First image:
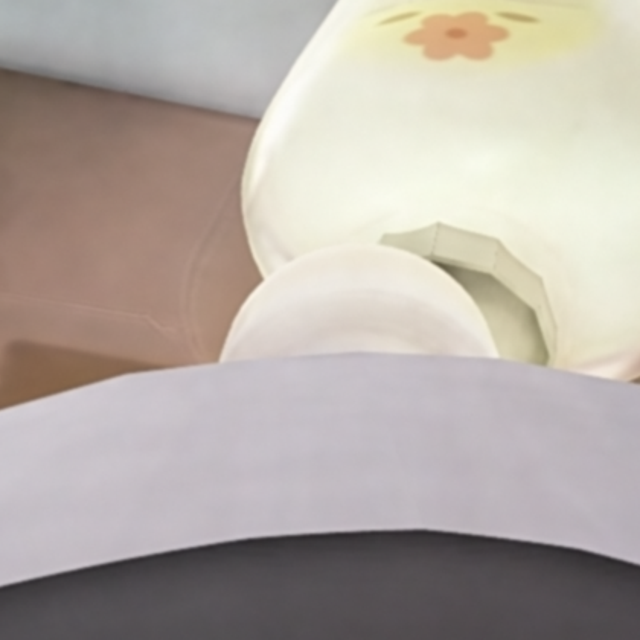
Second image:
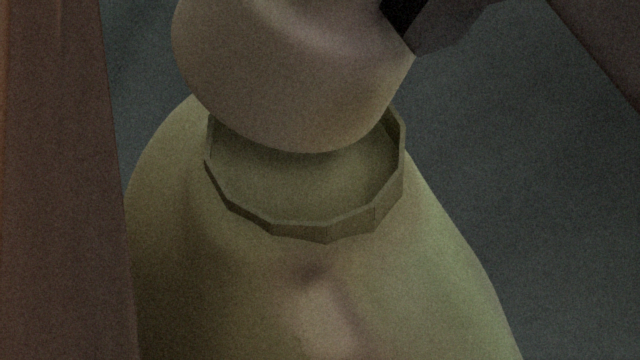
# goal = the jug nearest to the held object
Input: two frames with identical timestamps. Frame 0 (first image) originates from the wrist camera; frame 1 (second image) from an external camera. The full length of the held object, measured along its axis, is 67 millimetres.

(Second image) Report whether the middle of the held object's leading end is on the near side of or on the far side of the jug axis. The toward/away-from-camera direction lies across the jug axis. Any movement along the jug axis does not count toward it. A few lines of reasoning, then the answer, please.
The second image: leading end at (278, 61), jug at (305, 141)
The first image: leading end at (359, 376), jug at (438, 354)
Let g be the gap along the axis, d the offset away from the second image's camera, and s the offset to the right in the second image
s ≈ -6.4 mm
In the second image it looks 20.0 mm out along the axis: 0.57 g + 0.82 d + 0.01 s = 20.0
In the first image it looks 7.6 mm out along the axis: 0.59 g - 0.39 d - 0.71 s = 7.6
Solving: g = 14.6 mm, d = 14.3 mm
So: far side
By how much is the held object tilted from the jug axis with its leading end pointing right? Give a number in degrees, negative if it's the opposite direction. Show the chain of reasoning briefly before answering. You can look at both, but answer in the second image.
Leading end at (278, 61)
20 mm back along its center line: (307, 11)
If it were straight, that would be at (277, 11)
The difference has a component of 30.3 px right
At about 4.12 px/mm, that's 30.3 / 4.12 = 7.4 mm
Its tail end leans asin(7.4 / 20) = 22° that way, so its leading end points left
So: -22
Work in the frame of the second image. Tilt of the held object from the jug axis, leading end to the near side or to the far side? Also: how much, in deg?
3° to the near side
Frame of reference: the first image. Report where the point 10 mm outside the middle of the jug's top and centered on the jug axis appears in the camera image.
(433, 381)
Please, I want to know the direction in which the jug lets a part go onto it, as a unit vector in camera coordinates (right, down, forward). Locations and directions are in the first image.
[0.18, -0.57, 0.80]
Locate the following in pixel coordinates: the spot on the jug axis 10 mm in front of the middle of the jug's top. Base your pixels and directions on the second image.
(305, 118)
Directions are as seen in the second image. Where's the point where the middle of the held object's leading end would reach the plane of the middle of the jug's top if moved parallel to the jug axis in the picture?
(279, 95)
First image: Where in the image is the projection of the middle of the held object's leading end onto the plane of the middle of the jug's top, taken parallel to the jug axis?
(370, 337)
